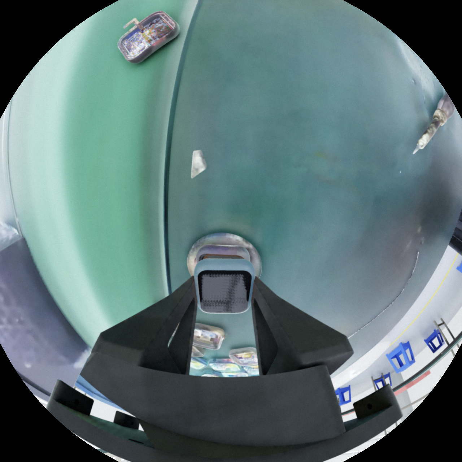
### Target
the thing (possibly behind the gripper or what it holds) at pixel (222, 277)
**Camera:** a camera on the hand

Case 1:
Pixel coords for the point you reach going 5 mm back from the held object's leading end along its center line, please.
(224, 289)
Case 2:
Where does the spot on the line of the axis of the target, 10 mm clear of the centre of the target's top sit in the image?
(220, 287)
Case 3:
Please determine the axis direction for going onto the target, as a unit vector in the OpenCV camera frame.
[0.10, -0.42, 0.90]
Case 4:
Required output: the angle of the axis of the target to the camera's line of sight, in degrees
41.0
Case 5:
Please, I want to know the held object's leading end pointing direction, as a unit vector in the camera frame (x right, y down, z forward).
[-0.04, -0.42, 0.91]
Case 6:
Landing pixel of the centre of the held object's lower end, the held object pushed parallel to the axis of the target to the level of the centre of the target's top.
(225, 278)
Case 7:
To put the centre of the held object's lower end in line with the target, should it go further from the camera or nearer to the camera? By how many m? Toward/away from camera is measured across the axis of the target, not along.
0.0005 m further
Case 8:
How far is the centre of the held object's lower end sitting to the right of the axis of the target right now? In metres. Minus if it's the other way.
0.0022
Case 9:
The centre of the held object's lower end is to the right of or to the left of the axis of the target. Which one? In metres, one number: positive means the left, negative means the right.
-0.0022
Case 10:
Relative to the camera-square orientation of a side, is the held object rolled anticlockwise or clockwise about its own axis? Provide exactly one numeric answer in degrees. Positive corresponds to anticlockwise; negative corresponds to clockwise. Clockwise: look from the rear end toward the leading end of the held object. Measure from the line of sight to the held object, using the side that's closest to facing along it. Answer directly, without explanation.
-1.4
